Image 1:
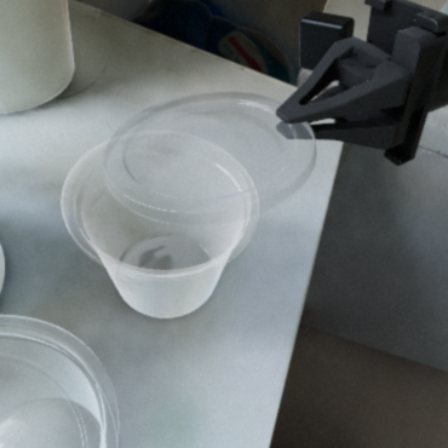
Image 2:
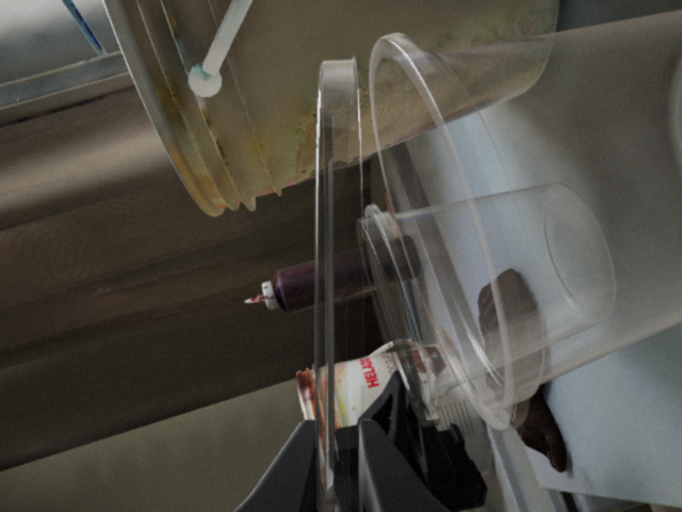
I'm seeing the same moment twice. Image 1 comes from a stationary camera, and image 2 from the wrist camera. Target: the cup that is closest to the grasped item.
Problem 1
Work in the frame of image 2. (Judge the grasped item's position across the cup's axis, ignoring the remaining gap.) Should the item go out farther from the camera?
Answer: Yes

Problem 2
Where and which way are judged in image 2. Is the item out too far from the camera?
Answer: No

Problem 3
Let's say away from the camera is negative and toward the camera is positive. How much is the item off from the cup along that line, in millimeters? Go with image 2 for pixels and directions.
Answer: +26 mm

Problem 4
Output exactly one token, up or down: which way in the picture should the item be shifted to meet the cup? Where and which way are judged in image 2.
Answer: up

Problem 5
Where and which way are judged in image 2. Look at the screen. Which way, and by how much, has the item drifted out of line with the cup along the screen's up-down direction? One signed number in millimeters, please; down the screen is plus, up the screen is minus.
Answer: +13 mm

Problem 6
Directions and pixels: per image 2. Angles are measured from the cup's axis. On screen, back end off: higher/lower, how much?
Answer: Higher, 17°
